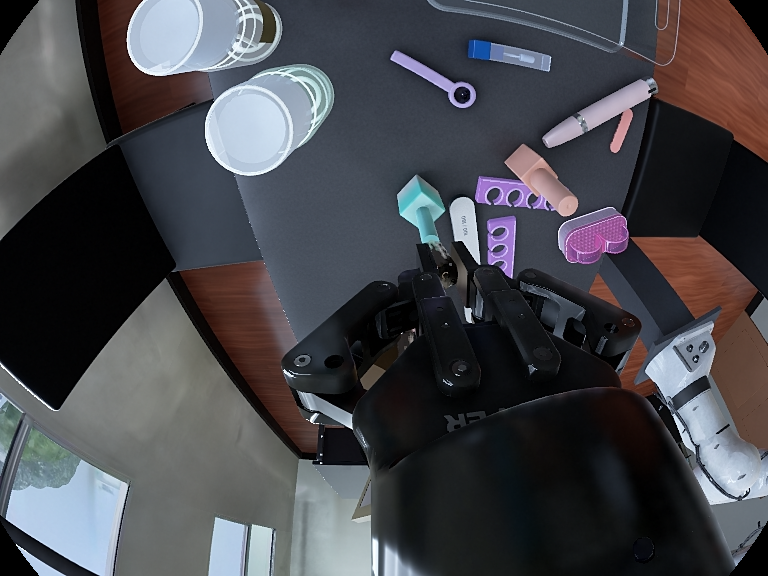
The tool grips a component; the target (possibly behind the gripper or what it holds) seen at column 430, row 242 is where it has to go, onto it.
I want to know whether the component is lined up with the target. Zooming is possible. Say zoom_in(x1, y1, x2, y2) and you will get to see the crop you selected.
zoom_in(370, 220, 470, 320)
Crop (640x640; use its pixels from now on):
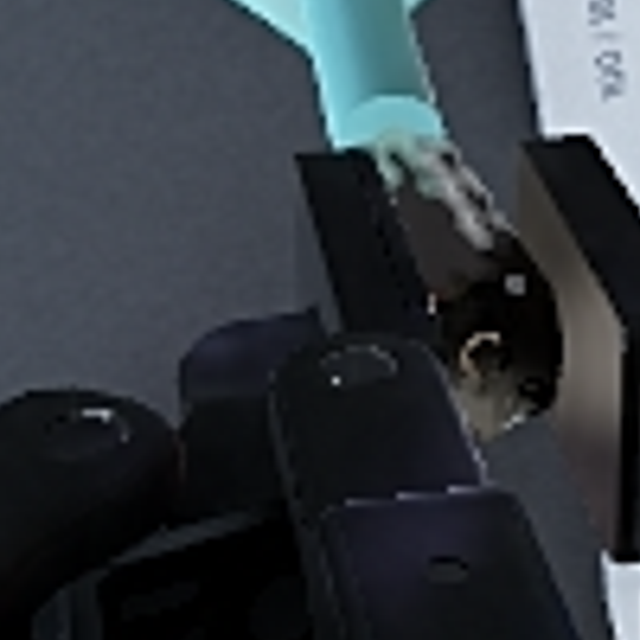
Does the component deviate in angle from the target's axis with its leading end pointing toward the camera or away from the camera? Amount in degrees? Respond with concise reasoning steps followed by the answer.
If it were straight, the component would be seen about 37° from end-on
It's seen about 19° from end-on
Its tail end leans 37 - 19 = 18° toward the camera, so its leading end points away from the camera
Answer: 18 degrees away
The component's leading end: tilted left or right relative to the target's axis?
left
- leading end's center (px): (399, 198)
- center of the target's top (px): (389, 142)
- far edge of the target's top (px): (400, 186)
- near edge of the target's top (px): (377, 97)
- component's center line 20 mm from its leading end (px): (434, 260)
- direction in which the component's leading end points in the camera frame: [-0.01, -0.40, 0.92]
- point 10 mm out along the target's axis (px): (403, 197)
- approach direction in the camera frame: [-0.03, -0.68, 0.73]
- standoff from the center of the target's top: 10.1 mm
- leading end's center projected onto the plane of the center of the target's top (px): (385, 142)
